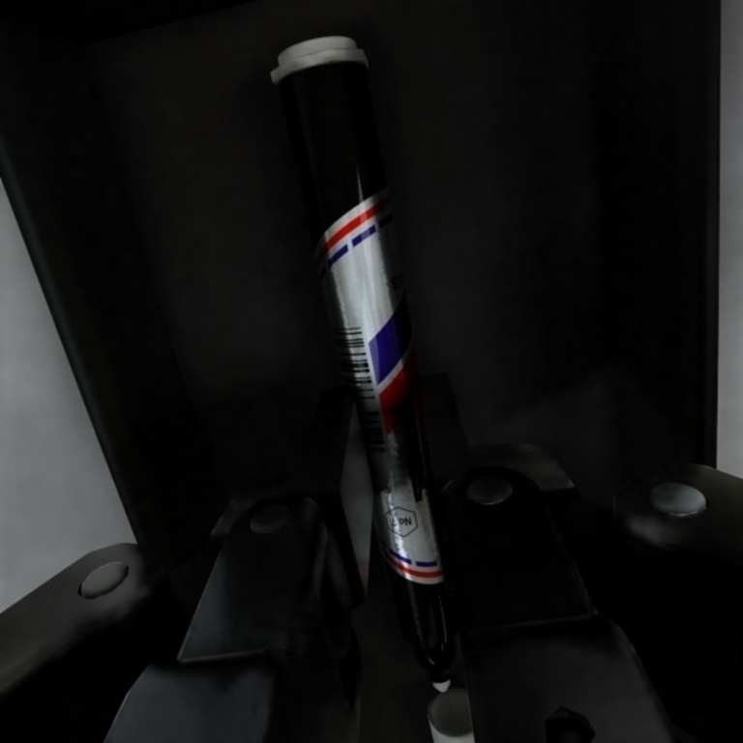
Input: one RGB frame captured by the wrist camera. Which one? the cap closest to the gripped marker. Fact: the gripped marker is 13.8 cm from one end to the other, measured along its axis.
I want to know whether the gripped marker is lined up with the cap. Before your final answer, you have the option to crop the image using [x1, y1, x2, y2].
[360, 523, 580, 743]
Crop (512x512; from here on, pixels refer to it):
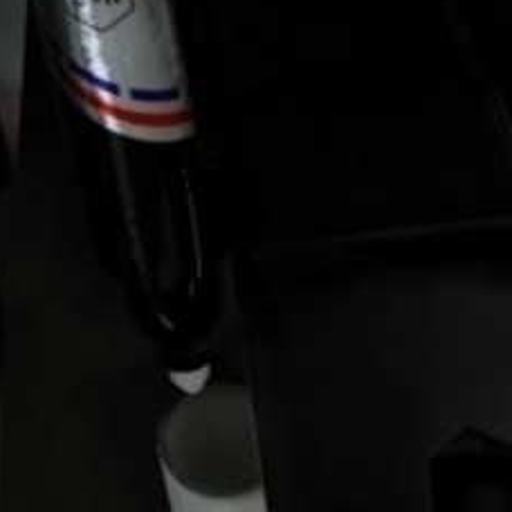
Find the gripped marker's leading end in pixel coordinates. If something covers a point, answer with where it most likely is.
[193, 388]
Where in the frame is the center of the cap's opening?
[220, 433]
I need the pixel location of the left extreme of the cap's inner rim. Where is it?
[166, 443]
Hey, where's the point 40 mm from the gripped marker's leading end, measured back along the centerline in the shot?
[130, 69]
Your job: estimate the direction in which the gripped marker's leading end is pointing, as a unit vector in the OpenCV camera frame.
[0.19, 0.93, 0.31]
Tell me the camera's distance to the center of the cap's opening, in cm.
15.4 cm
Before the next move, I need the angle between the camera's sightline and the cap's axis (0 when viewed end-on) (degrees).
38.7 deg
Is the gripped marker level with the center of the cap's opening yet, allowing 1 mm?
no
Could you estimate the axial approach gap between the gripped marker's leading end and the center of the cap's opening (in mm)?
7.1 mm
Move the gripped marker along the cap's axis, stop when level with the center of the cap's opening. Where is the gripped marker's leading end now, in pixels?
[203, 438]
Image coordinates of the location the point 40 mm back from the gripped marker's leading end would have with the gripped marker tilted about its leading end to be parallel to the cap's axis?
[129, 68]
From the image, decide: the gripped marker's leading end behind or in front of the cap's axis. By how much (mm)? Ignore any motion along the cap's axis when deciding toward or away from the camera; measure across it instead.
in front, 0.2 mm
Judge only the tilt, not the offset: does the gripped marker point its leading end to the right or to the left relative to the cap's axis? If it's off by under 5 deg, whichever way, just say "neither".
neither
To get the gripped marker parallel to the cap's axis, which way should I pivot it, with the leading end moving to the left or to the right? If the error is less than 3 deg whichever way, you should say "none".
none
